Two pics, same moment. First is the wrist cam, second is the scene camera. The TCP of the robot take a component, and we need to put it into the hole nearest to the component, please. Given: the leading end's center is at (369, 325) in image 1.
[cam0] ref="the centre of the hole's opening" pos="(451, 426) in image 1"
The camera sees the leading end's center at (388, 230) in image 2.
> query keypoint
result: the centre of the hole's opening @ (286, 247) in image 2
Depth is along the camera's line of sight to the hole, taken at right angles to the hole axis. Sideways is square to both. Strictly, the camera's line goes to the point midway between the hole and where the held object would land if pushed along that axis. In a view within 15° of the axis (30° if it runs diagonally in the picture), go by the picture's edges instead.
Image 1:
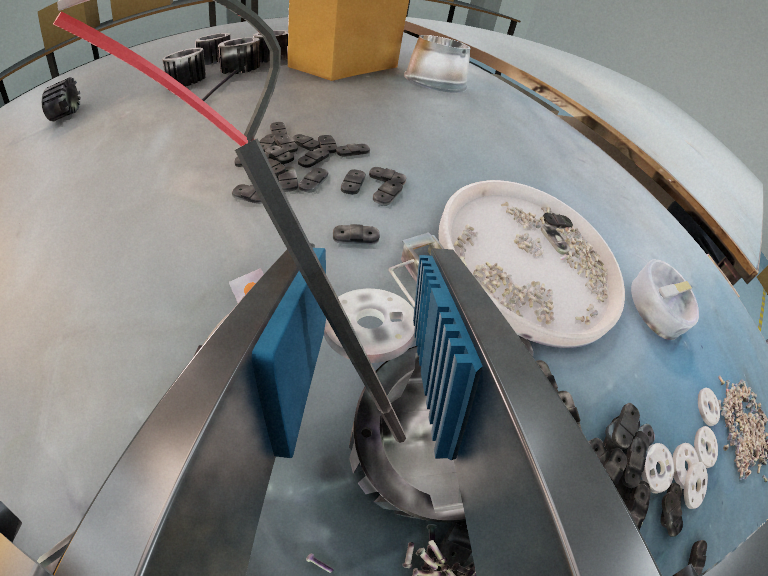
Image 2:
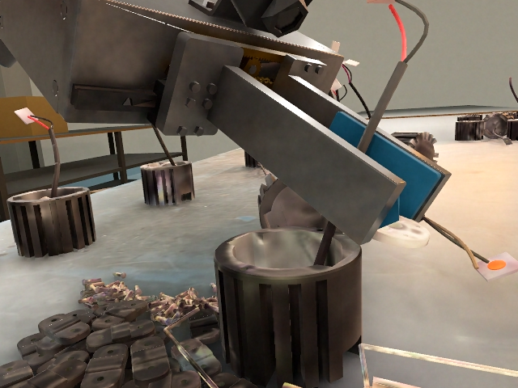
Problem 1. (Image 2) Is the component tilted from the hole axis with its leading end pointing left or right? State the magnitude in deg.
14 degrees left
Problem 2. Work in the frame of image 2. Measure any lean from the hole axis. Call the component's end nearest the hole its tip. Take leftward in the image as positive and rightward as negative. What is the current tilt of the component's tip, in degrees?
14°
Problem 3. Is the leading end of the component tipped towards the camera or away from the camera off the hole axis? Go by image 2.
away
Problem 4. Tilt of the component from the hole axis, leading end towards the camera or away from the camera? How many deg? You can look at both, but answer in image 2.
4 degrees away
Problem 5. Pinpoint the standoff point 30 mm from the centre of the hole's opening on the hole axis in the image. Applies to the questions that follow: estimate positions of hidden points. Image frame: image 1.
(502, 387)
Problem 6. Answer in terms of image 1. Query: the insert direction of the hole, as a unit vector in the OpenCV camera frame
[-0.13, 0.59, 0.79]
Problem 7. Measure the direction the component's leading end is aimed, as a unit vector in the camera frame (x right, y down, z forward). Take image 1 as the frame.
[-0.05, 0.77, 0.63]
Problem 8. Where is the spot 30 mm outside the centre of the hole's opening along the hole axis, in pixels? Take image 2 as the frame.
(282, 161)
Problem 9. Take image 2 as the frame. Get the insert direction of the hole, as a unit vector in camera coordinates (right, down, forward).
[0.06, 0.98, 0.21]
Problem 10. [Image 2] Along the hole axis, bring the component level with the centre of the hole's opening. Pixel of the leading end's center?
(388, 243)
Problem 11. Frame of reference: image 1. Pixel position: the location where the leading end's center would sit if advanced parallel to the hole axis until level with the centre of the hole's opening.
(368, 333)
